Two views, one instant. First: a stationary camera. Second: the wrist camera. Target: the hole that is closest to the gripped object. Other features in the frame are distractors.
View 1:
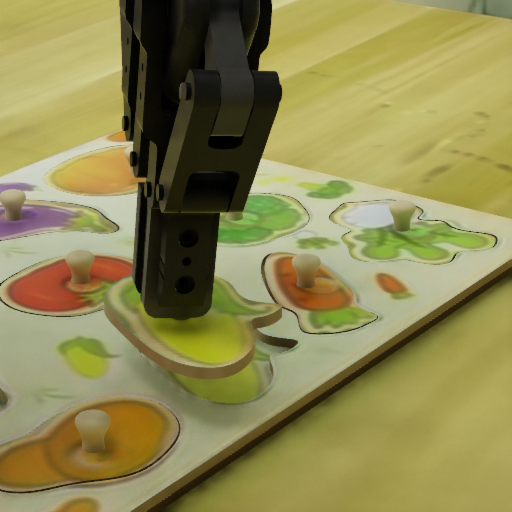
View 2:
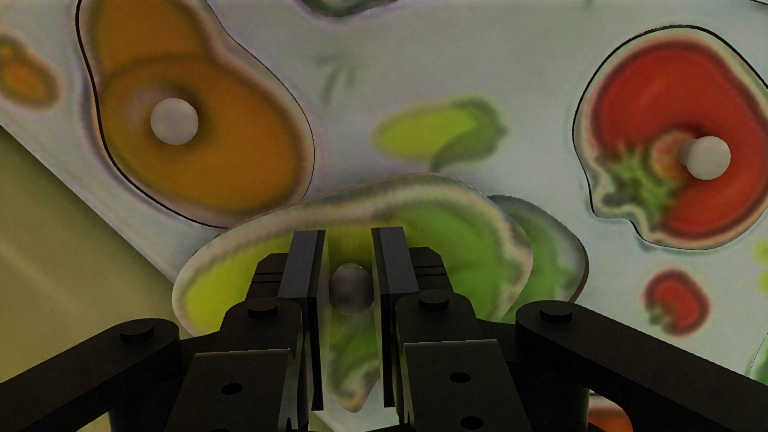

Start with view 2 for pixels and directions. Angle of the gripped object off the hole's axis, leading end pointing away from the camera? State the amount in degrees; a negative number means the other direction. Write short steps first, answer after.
Leading end at (359,282)
10 mm back along its center line: (360,296)
If it were straight, that would be at (360,297)
The difference has a component of 0.7 px nearer to the camera
At about 4.27 px/mm, that's 0.7 / 4.27 = 0.2 mm
Its tail end leans asin(0.2 / 10) = 1° that way, so its leading end points further from the camera
=> 1

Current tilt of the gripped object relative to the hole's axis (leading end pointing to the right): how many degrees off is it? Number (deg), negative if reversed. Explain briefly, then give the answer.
Leading end at (359,282)
10 mm back along its center line: (360,296)
If it were straight, that would be at (360,297)
The difference has a component of 0.6 px to the right
At about 4.53 px/mm, that's 0.6 / 4.53 = 0.1 mm
Its tail end leans asin(0.1 / 10) = 1° that way, so its leading end points to the left
=> -1

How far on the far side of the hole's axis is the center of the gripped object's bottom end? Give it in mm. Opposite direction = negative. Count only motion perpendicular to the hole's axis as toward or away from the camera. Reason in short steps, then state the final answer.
View 2: leading end at (359,282), hole at (438,293)
View 1: leading end at (188,323), hole at (207,346)
Let g be the gap along the axis, d the offset away from view 2's camera, and s the offset to the right in view 2
s ≈ -18.5 mm
In view 2 it looks -9.1 mm out along the axis: 0.37 g + 0.92 d + 0.12 s = -9.1
In view 1 it looks 7.8 mm out along the axis: 0.9 g + 0.18 d + 0.4 s = 7.8
Solving: g = 20.0 mm, d = -15.5 mm
=> -15.5
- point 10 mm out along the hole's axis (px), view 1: (207,320)
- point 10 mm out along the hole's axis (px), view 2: (444,306)
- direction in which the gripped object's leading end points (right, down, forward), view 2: [-0.07, -0.22, 0.97]
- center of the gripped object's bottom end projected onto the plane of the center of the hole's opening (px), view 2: (356,257)
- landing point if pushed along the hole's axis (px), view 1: (188,376)

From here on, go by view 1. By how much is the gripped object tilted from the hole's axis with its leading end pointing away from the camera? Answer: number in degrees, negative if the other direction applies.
0
